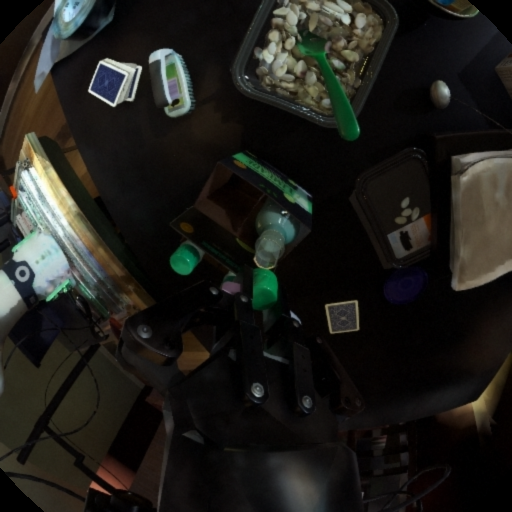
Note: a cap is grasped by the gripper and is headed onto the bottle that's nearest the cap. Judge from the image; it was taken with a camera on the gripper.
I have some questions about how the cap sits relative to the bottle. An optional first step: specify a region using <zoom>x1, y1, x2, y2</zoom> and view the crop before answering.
<zoom>210, 240, 310, 340</zoom>
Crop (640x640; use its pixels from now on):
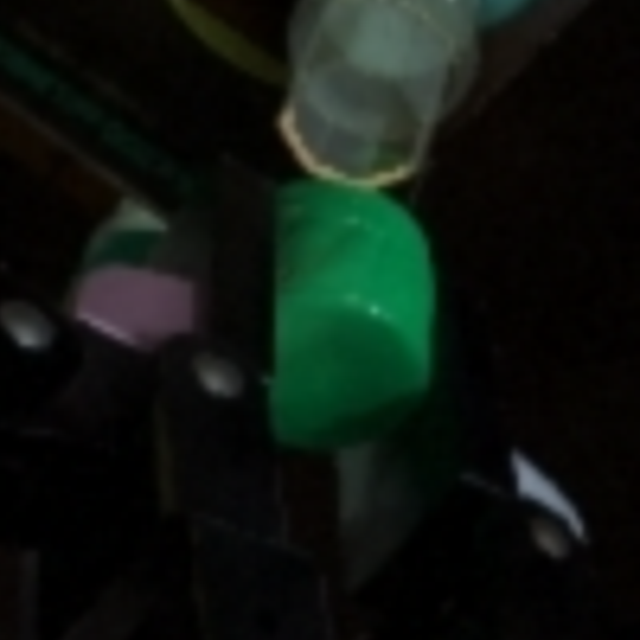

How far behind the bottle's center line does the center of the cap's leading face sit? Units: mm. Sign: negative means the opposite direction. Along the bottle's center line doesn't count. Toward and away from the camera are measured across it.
5.1

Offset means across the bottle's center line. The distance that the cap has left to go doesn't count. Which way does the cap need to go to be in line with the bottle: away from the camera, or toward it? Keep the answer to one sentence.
It needs to go toward the camera.

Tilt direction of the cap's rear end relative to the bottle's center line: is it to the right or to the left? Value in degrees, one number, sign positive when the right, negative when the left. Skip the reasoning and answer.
9.0

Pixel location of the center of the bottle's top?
(355, 125)

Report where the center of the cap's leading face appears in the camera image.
(326, 260)

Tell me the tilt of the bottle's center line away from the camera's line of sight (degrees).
34.8°

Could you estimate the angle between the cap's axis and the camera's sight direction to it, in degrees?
40.9°

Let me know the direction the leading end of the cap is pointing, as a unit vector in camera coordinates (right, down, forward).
[0.07, -0.57, 0.82]

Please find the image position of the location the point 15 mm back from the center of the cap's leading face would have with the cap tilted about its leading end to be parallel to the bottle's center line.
(298, 343)

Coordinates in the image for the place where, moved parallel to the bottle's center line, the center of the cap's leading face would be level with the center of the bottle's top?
(359, 160)
